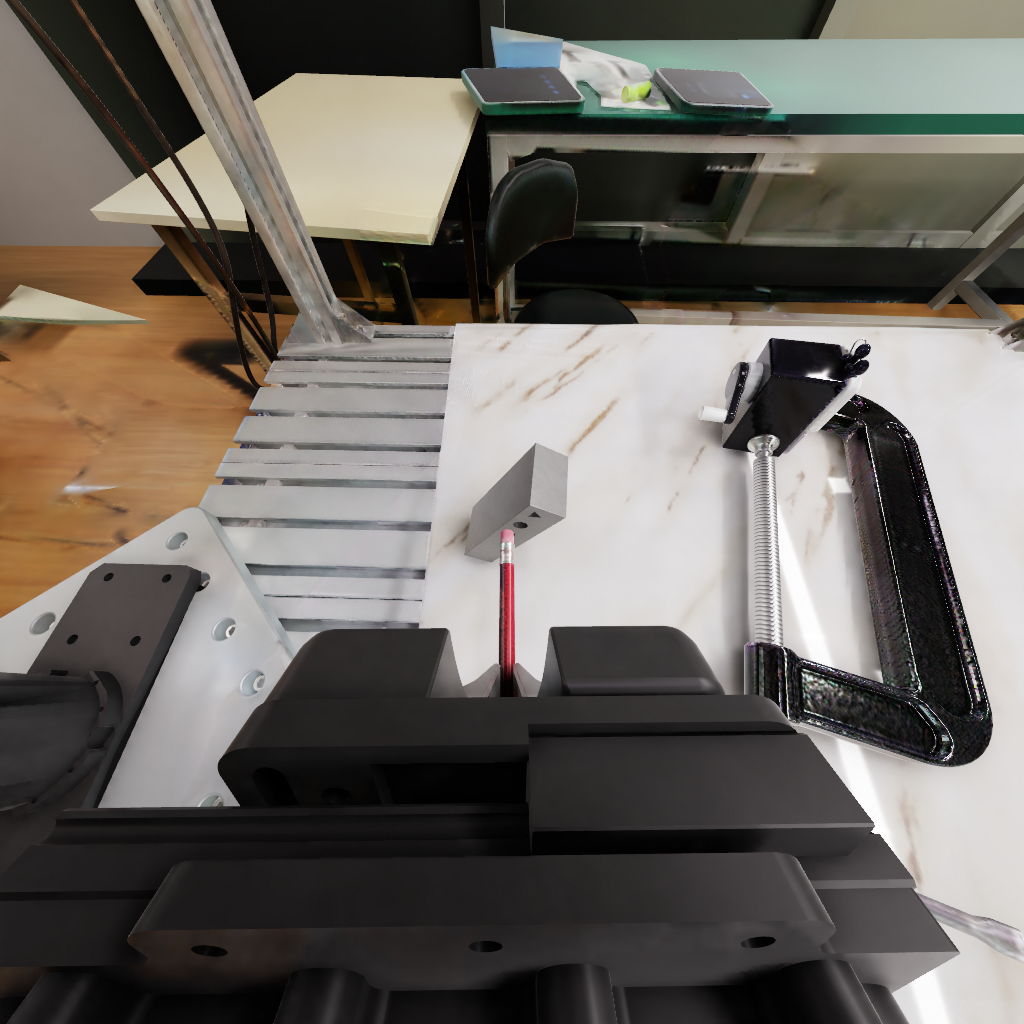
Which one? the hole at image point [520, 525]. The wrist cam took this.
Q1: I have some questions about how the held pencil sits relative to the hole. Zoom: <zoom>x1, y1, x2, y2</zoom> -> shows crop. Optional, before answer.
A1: <zoom>430, 470, 570, 610</zoom>
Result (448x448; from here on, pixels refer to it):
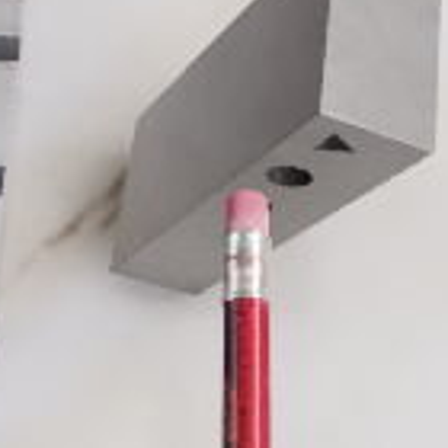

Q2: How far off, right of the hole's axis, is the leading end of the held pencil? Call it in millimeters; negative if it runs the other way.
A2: -6.9

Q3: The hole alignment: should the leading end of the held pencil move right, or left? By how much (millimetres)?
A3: 6.9 mm right

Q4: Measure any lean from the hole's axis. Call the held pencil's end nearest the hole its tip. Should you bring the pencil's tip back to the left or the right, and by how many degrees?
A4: The right, 6°

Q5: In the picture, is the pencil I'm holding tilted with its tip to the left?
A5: Yes

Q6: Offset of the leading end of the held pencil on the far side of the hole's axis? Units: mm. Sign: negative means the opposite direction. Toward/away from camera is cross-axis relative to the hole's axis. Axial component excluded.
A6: -12.6

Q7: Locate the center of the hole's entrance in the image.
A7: (289,176)

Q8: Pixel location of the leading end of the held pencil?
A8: (246,197)

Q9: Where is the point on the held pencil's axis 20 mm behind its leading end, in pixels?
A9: (246,309)

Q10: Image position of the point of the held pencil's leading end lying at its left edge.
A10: (225,197)

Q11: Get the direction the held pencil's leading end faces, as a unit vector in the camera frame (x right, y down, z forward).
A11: [-0.01, -0.86, 0.50]

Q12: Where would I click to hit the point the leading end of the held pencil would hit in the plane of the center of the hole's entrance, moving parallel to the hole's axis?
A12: (253,141)

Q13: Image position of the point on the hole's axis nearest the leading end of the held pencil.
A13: (283,231)

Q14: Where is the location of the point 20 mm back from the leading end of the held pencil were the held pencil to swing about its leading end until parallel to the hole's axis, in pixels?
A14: (233,310)
